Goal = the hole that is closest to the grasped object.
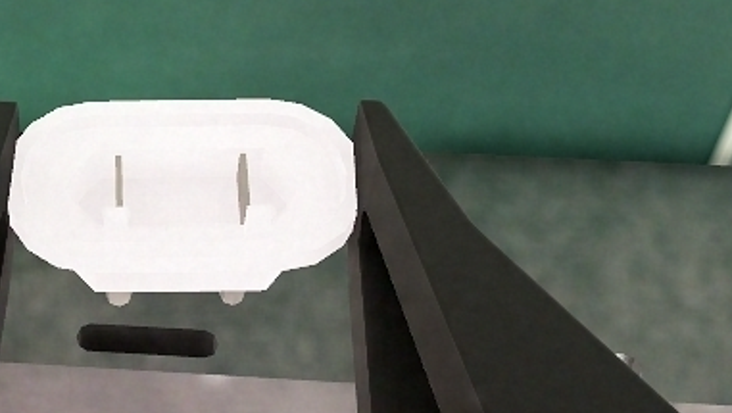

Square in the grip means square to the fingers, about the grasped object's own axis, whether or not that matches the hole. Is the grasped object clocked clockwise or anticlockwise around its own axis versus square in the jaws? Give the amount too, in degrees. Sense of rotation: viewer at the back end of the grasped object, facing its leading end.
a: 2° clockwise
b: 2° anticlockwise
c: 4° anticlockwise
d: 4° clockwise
c

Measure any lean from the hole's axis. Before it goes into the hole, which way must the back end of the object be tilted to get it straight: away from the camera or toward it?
The back end must be tilted 18° away from the camera.

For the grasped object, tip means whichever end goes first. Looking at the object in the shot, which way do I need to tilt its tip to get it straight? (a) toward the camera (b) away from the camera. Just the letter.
a

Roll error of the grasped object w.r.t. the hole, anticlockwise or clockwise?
Anticlockwise

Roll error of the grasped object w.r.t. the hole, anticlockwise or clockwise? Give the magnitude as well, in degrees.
Anticlockwise, 4°

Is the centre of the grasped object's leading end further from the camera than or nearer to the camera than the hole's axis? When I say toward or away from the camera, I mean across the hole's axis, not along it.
Nearer

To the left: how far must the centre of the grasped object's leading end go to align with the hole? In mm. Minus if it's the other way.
4.2
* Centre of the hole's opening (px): [147, 340]
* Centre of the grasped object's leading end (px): [175, 297]
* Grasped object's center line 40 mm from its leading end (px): [183, 172]
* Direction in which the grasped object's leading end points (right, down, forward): [0.03, 0.58, 0.82]
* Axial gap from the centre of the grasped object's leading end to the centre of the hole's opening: 13.5 mm
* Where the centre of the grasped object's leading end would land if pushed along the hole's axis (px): [172, 353]
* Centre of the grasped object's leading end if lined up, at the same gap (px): [149, 284]
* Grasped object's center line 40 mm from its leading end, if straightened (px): [185, 102]
